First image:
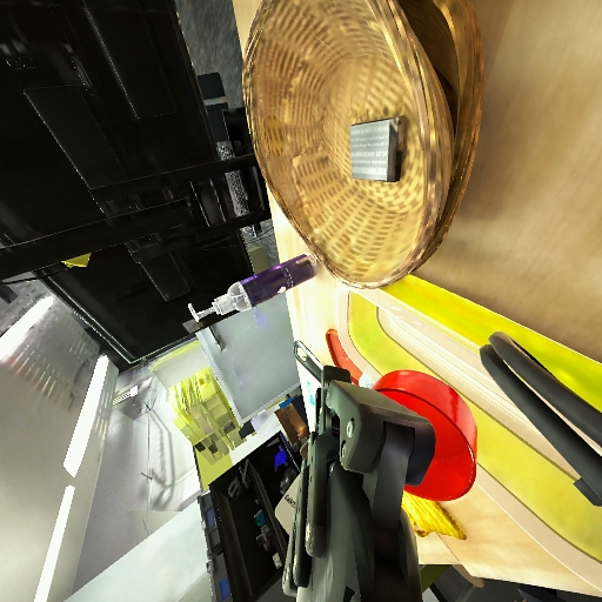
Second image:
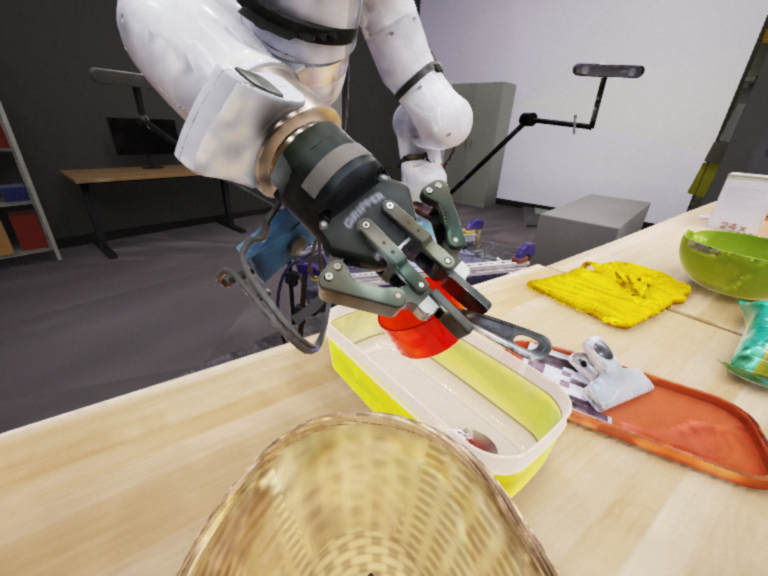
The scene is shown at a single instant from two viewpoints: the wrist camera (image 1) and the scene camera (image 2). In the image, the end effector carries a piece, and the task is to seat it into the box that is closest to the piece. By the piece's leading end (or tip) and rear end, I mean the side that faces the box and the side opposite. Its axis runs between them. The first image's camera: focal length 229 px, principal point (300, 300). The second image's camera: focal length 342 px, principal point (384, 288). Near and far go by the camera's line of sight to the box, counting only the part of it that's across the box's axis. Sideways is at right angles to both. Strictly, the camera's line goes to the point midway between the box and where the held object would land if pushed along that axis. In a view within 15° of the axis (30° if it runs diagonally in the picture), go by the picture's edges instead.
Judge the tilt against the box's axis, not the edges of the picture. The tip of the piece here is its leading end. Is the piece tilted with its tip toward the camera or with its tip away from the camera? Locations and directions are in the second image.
It's tilted 9.6° with its tip away from the camera.
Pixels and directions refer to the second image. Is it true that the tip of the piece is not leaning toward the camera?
Yes
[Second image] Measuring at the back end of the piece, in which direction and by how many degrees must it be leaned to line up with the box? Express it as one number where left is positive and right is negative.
-29.0°
